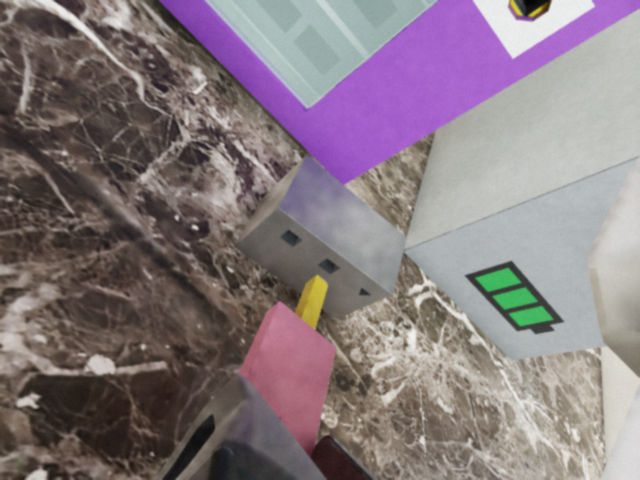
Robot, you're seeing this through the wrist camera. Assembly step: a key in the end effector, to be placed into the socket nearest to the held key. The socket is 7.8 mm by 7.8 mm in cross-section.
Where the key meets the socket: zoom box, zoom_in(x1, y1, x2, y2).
zoom_in(250, 200, 380, 330)
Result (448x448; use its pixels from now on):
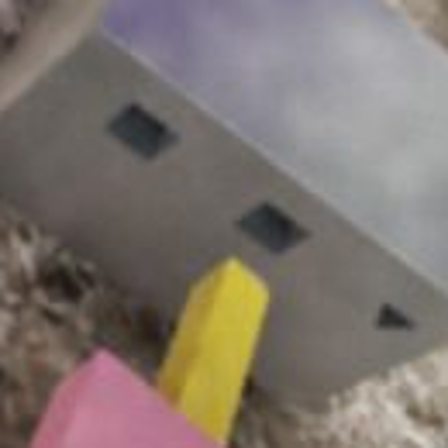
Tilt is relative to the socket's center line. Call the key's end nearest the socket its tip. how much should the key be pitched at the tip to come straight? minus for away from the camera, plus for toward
+18.8°
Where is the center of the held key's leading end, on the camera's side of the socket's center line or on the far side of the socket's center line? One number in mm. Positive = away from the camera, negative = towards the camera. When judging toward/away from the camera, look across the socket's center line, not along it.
-5.3
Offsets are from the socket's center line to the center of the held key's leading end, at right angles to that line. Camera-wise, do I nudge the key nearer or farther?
farther
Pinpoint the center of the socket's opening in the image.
(271, 229)
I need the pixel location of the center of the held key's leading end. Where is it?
(234, 278)
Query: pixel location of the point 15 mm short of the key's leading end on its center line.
(210, 353)
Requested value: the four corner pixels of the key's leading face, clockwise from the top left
(202, 275), (233, 250), (267, 280), (236, 305)
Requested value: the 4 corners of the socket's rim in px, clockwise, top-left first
(231, 223), (266, 201), (311, 235), (276, 256)
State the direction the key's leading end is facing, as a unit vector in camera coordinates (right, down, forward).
[0.19, -0.50, 0.85]
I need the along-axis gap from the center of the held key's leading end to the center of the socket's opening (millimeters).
12.9
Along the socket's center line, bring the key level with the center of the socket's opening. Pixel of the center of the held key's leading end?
(265, 200)
